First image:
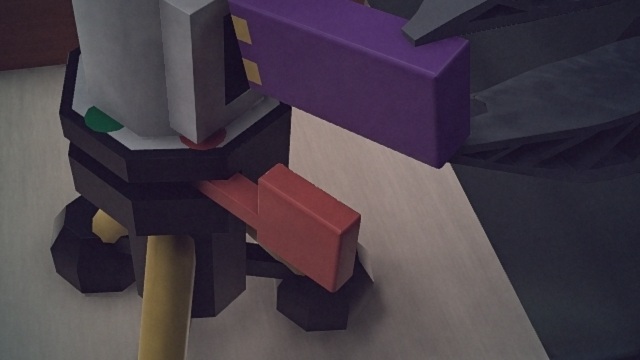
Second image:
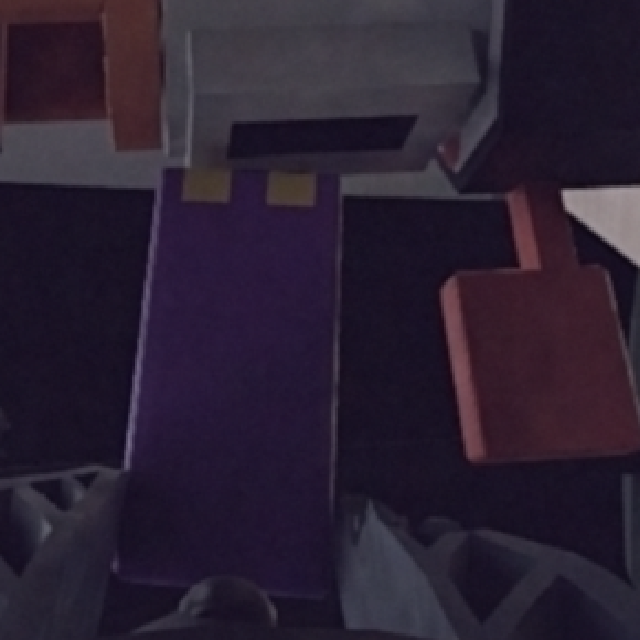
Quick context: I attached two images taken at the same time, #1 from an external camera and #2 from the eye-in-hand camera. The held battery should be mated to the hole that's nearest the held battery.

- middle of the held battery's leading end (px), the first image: (254, 30)
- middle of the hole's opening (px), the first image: (244, 50)
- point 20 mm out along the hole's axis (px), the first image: (314, 90)
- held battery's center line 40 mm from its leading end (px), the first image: (414, 92)
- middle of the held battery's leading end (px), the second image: (253, 183)
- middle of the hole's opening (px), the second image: (320, 137)
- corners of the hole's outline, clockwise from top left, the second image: (230, 121), (422, 113), (402, 151), (225, 159)
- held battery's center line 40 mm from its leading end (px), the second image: (229, 503)
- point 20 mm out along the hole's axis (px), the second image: (337, 282)
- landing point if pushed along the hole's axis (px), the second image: (249, 147)
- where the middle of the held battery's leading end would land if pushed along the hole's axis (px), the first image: (236, 20)
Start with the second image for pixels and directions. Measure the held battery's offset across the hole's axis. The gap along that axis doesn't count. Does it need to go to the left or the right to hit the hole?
right
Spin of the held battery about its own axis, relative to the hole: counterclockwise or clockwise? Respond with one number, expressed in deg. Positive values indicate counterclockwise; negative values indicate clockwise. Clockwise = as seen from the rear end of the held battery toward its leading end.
8
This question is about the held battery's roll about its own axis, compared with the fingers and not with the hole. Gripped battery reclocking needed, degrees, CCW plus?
-8°
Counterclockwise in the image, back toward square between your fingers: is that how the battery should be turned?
No
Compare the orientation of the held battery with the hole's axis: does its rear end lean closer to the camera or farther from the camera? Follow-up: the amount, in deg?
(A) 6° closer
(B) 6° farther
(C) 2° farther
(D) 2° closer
D
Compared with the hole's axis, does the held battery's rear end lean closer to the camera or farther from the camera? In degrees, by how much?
closer, 2°
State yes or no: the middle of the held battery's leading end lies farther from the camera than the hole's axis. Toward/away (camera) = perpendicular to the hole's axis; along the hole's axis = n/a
yes
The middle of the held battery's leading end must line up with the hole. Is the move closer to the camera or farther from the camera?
closer
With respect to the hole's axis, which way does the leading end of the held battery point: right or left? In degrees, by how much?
right, 8°
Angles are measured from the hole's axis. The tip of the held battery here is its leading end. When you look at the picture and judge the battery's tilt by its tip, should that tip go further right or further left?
The tip should go further left.
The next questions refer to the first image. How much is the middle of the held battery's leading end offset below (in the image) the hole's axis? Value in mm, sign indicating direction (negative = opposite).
-4.8
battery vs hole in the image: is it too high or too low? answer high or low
high
